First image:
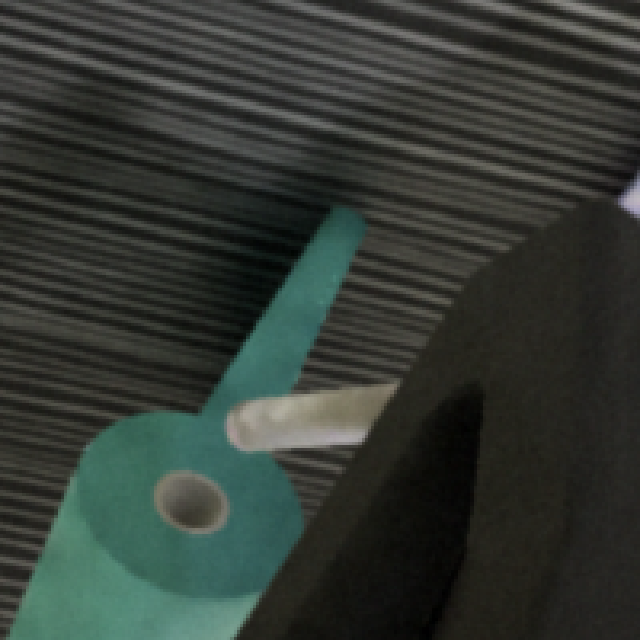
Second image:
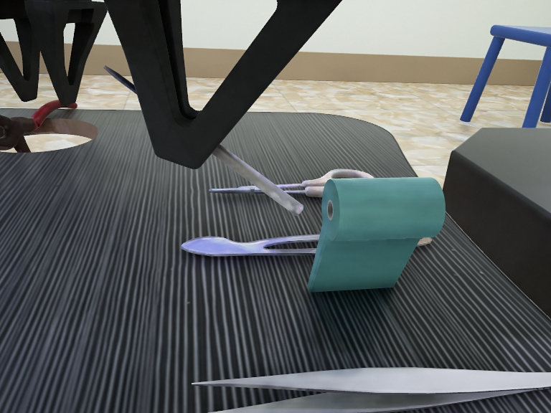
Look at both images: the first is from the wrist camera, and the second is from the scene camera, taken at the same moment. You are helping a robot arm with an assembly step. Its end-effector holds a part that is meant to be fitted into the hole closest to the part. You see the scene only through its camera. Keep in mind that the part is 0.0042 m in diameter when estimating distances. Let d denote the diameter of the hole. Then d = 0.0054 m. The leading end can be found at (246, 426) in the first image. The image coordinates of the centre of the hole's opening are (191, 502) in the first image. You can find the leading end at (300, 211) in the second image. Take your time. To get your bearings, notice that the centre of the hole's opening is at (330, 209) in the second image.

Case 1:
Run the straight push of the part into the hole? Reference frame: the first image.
Not yet. Swing the part's rear end 21° to the left and 31° away from the viewer, pivoting on its leading end. Move the part 1.4 mm to the left and 1.6 mm toward the viewer. Then guide it straight in.
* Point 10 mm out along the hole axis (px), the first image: (226, 426)
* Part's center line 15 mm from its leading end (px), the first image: (330, 417)
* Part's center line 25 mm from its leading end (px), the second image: (238, 165)
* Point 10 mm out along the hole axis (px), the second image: (300, 210)
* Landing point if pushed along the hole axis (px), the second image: (328, 210)
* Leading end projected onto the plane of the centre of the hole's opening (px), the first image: (213, 496)
